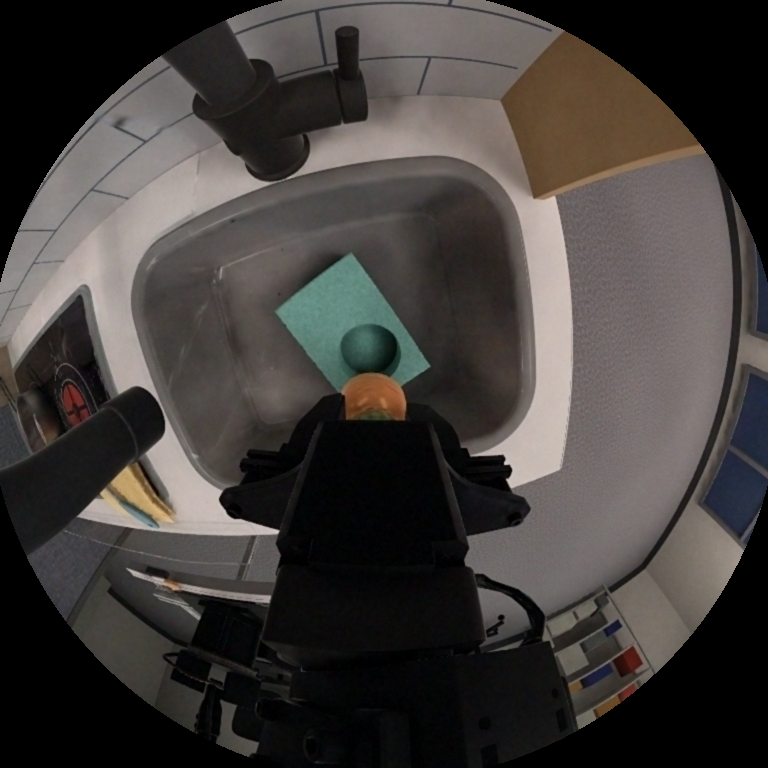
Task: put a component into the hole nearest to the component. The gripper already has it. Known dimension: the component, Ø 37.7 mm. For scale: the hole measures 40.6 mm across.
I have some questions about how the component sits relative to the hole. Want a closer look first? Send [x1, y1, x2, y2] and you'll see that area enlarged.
[270, 310, 470, 510]
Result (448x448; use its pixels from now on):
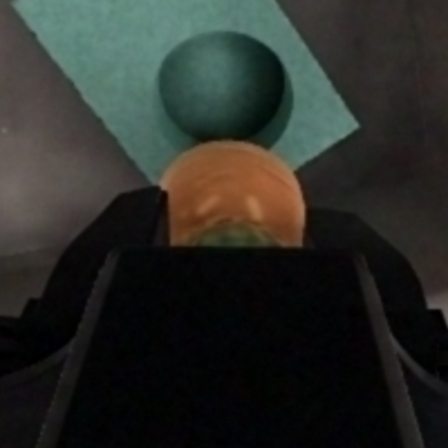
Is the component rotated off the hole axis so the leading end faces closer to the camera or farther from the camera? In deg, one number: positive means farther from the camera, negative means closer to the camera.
-7.9
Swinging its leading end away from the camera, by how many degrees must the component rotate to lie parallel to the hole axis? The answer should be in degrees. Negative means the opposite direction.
7.9
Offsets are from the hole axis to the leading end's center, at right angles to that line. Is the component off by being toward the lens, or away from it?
Away from the lens, 21.6 mm.
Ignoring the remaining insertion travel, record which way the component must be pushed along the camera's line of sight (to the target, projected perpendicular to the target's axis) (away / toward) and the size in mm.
Toward, 21.6 mm
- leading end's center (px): x=228, y=204
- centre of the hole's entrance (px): x=222, y=100
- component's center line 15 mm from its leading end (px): x=230, y=236
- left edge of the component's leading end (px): x=155, y=209
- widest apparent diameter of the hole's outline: 141 px
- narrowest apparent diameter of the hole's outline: 136 px
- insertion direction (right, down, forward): [-0.07, -0.33, 0.94]
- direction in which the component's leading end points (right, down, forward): [-0.07, -0.46, 0.89]
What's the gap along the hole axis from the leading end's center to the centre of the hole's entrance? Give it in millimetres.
Hard to tell when looking along the axis: probably 16 to 35 mm. A look from the side would help.
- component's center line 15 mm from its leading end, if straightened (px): x=230, y=229
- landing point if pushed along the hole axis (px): x=226, y=171
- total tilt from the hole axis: 7.9 degrees
